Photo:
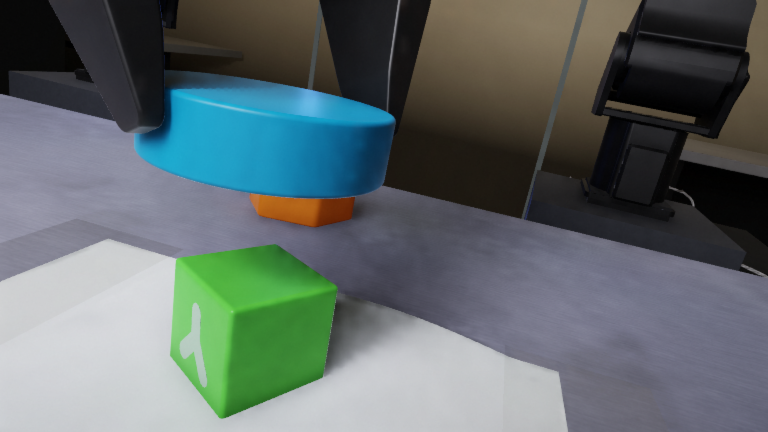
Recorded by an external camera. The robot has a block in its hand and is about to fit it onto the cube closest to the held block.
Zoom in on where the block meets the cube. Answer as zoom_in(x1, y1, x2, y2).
zoom_in(50, 0, 450, 400)
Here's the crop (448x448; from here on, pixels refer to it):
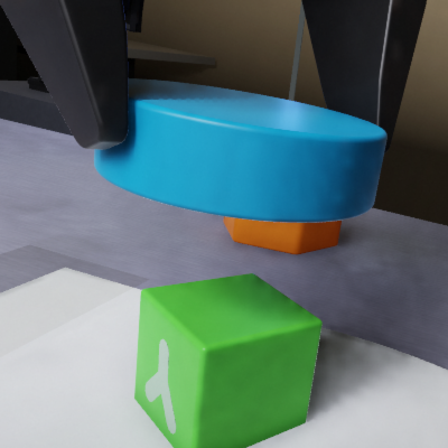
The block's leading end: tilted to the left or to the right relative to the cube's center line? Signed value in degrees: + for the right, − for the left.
-1
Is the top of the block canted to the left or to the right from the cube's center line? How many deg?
right, 1°
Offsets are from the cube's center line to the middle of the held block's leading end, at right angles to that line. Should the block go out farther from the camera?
No
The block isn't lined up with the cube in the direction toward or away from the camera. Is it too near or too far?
Too far
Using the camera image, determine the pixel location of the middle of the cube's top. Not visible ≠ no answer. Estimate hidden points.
x=232, y=304
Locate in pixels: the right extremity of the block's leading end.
x=371, y=199
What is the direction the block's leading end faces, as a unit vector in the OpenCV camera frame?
[-0.19, 0.94, 0.30]
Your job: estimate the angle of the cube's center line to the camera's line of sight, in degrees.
65°
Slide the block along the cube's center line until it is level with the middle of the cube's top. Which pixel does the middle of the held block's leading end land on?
x=228, y=299
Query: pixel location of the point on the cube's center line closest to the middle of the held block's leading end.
x=246, y=183
